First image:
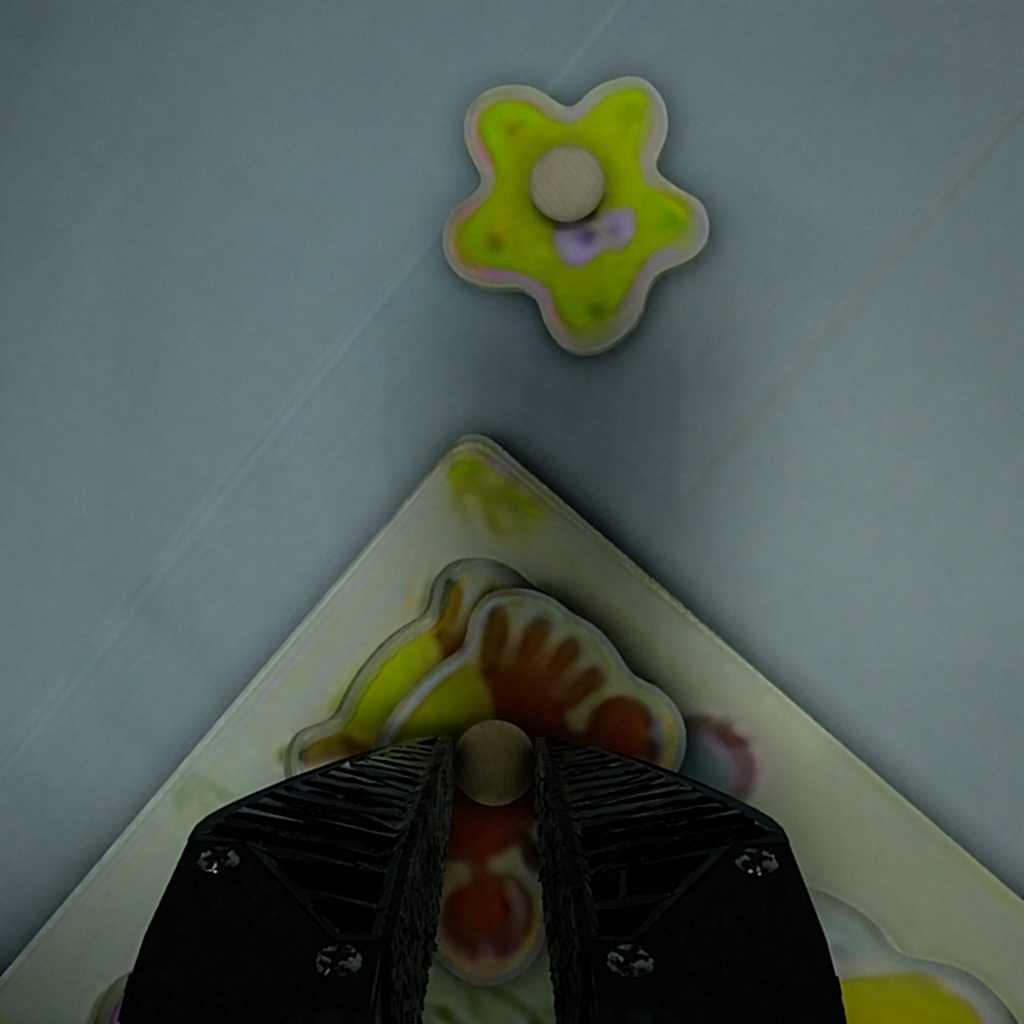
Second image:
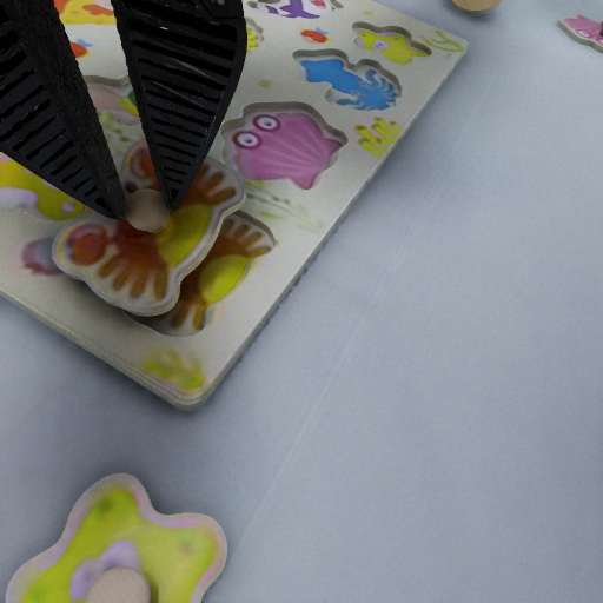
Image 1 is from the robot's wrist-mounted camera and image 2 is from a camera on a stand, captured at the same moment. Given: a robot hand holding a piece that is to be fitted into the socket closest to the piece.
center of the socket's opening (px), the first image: (457, 740)
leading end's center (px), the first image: (501, 780)
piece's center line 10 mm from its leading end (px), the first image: (501, 777)
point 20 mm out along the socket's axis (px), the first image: (432, 758)
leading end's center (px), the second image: (153, 223)
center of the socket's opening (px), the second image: (187, 255)
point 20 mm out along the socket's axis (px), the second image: (184, 214)
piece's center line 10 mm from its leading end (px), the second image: (144, 207)
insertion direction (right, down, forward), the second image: [-0.16, 0.55, 0.82]
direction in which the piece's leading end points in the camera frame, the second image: [-0.04, 0.33, 0.94]
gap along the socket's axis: 11 mm
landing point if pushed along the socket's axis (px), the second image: (157, 246)
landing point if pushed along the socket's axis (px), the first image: (512, 768)

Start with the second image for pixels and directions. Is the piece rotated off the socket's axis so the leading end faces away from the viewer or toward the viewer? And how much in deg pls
away, 13°

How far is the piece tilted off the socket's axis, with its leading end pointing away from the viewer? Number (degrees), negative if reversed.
+13

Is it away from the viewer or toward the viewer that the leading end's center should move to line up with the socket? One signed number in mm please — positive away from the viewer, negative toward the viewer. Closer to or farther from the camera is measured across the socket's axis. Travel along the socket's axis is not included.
-5

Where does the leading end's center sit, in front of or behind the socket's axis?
behind

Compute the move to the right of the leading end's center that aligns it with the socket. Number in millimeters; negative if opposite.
+10

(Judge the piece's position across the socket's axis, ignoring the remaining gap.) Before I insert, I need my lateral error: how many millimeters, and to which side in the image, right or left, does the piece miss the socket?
10 mm, left

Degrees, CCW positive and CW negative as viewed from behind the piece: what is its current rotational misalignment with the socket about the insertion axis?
4°

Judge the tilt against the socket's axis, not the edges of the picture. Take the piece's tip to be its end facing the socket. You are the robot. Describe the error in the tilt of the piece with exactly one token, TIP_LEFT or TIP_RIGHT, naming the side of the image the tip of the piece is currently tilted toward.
TIP_RIGHT

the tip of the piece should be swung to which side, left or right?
left
